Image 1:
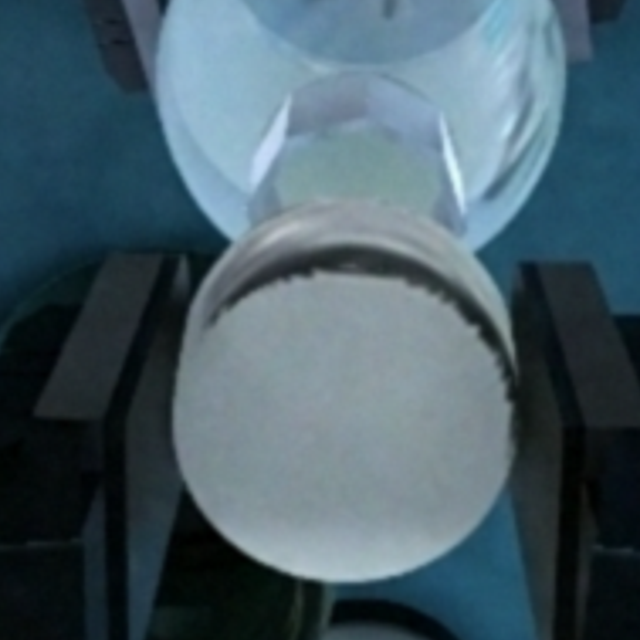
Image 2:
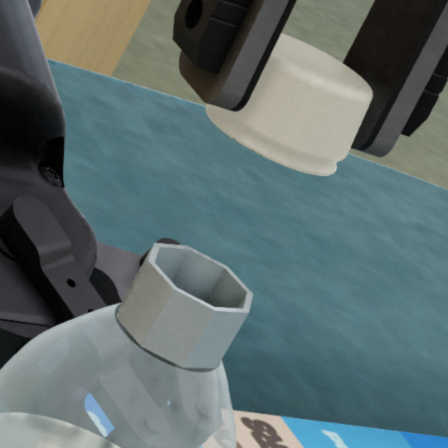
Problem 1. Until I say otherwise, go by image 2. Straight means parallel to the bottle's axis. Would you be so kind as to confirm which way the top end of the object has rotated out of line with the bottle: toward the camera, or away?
Away
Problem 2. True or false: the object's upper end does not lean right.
true
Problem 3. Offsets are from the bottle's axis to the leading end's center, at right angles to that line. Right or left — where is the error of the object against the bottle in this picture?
Left
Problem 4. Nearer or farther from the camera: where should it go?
nearer
